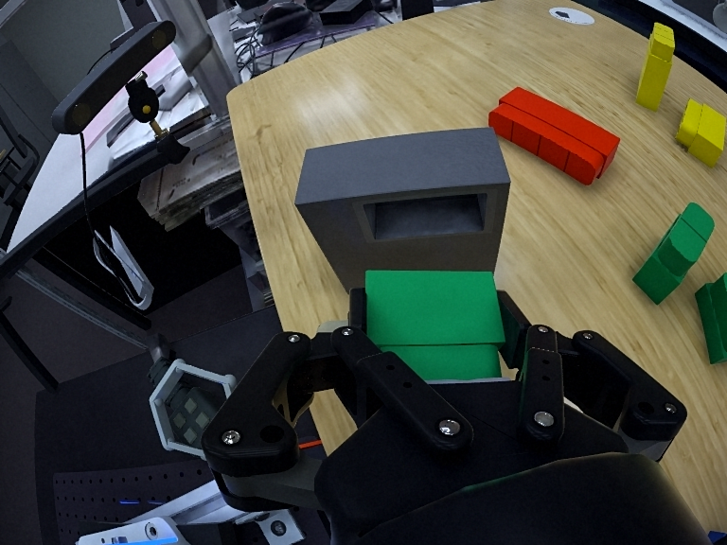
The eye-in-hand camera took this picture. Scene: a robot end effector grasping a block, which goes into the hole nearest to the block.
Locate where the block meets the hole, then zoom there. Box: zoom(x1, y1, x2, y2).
zoom(280, 160, 550, 430)
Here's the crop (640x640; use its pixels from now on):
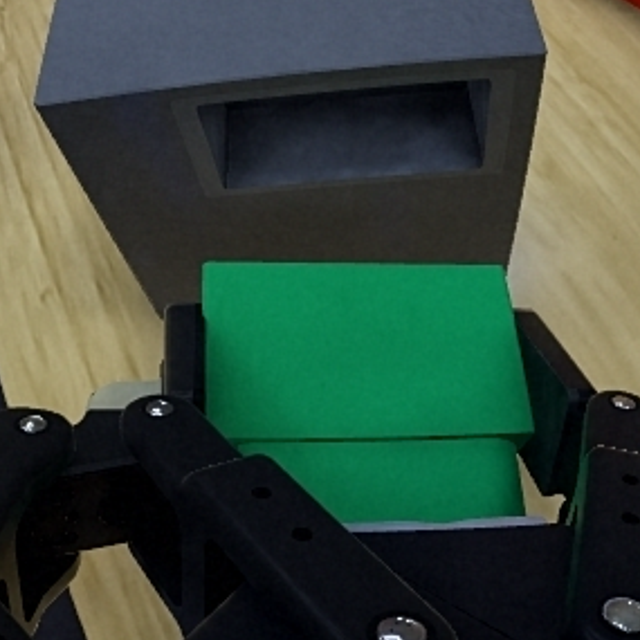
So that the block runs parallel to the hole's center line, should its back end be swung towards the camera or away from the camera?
Away
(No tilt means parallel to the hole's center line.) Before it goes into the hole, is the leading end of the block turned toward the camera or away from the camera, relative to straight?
away
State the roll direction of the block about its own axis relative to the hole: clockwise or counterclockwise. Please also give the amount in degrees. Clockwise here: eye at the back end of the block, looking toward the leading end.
13° clockwise
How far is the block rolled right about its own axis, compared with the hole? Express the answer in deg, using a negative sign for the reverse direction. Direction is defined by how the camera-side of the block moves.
13
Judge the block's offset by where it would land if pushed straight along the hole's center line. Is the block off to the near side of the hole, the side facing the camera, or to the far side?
far
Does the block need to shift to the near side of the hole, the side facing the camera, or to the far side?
near
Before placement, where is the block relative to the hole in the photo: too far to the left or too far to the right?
It's too far to the left.
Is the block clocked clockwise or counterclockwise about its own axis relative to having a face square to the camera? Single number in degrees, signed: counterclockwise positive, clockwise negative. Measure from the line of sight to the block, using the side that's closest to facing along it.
-12
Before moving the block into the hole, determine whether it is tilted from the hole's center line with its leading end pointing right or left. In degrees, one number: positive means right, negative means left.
-3
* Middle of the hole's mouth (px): (348, 137)
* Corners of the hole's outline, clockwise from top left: (194, 105), (491, 78), (482, 168), (224, 189)
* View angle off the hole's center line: 52°
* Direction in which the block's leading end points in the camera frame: [0.01, -0.83, 0.56]
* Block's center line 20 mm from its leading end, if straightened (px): (350, 389)
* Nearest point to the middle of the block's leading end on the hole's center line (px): (358, 279)
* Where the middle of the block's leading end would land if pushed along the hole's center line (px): (339, 165)
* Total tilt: 5°
